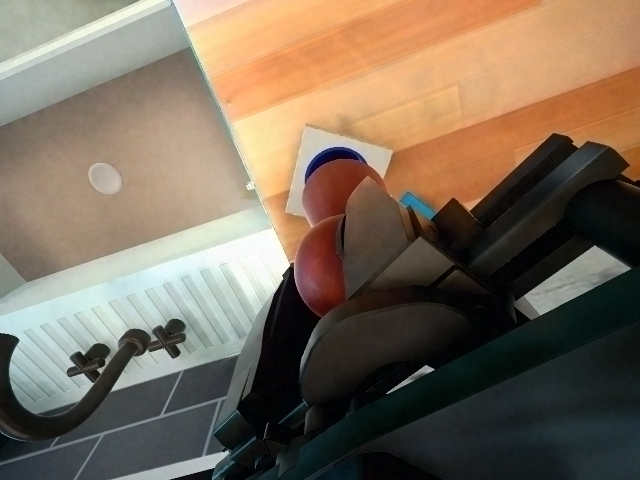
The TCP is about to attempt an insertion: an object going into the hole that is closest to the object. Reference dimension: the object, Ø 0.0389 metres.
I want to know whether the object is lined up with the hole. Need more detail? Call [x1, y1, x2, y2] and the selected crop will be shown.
[210, 100, 390, 280]
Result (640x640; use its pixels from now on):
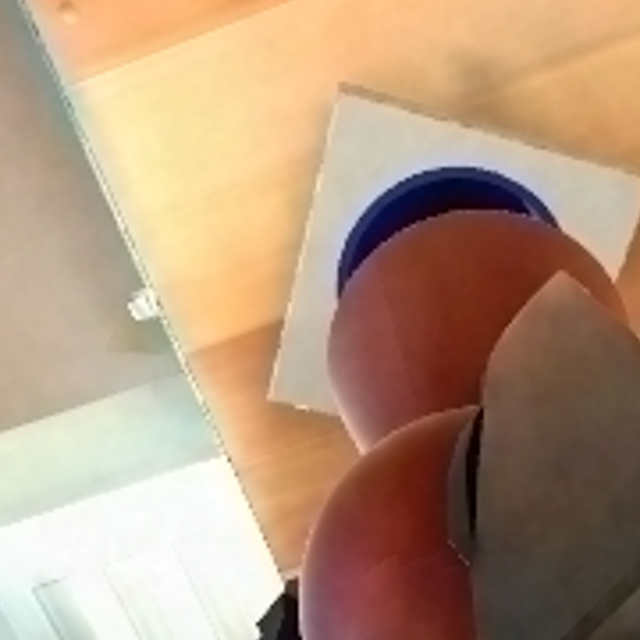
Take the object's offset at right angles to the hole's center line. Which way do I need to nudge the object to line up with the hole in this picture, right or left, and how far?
Right, 4 mm
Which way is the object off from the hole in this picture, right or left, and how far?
Left, 4 mm
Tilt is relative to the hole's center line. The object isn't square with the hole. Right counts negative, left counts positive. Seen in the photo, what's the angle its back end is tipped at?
6°
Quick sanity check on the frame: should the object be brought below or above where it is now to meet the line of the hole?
Below
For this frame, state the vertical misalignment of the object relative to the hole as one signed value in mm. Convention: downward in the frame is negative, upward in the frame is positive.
+7 mm
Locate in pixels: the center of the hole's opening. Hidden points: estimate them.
(455, 290)
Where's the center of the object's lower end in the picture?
(478, 358)
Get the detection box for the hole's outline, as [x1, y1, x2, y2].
[347, 178, 562, 392]
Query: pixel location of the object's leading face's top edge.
(483, 206)
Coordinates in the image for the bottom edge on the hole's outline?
(452, 392)
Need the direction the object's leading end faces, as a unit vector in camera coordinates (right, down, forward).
[0.06, -0.48, 0.88]
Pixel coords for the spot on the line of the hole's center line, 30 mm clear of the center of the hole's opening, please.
(472, 330)
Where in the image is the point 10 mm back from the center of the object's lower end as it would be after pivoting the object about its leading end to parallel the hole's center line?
(487, 382)
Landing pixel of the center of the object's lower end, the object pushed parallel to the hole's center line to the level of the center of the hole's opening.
(435, 255)
